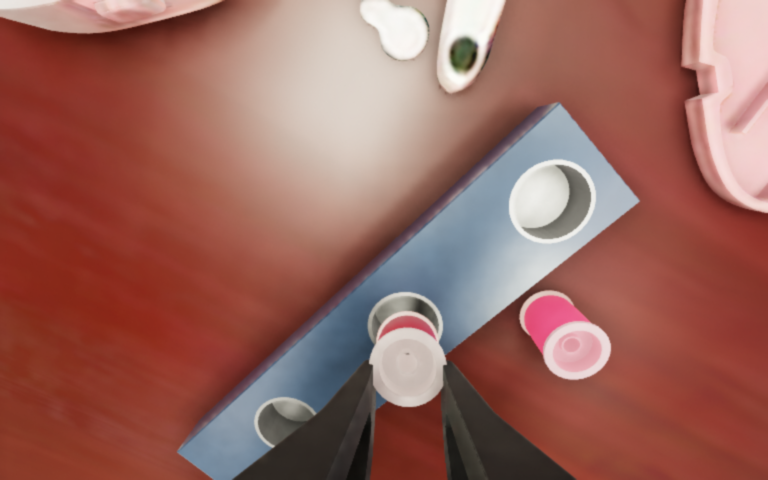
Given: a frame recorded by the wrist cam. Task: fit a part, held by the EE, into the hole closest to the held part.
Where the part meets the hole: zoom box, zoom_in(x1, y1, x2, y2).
zoom_in(270, 280, 470, 480)
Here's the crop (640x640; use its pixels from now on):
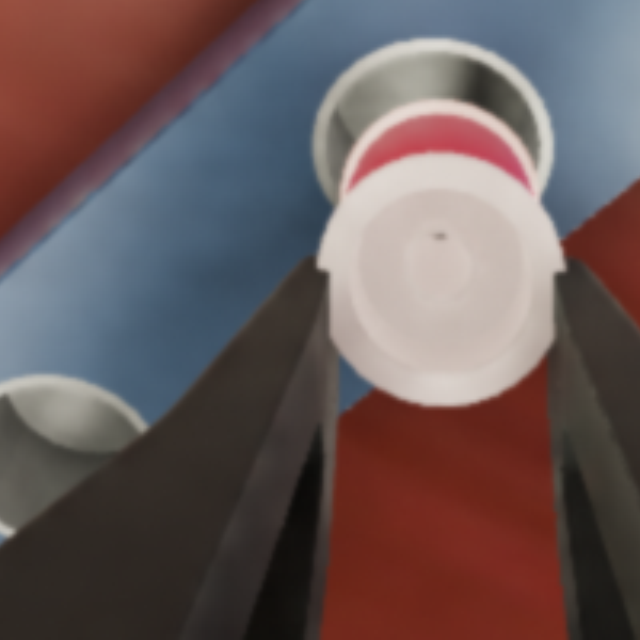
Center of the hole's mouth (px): (432, 149)
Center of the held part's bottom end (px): (439, 197)
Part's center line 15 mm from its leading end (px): (440, 238)
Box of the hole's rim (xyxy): [325, 50, 540, 243]
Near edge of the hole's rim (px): (429, 50)
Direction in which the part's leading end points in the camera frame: [0.06, 0.01, 1.00]
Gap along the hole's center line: 6 mm
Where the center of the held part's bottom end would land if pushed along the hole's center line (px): (438, 172)

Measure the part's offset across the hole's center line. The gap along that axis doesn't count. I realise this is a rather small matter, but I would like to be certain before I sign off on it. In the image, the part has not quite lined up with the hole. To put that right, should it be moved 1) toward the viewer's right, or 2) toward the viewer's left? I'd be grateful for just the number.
2

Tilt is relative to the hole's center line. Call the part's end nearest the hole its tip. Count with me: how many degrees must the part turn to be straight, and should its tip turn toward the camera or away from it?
16.5 degrees, toward the camera.

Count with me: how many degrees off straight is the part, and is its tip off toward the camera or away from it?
16.5 degrees, away from the camera.

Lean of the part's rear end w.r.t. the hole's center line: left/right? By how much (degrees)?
0.4 degrees left

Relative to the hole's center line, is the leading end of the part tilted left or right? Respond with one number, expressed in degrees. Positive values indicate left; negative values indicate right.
-0.4

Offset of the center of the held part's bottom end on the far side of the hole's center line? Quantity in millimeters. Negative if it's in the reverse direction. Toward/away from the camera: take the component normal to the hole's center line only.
3
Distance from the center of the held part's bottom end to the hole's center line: 3 mm
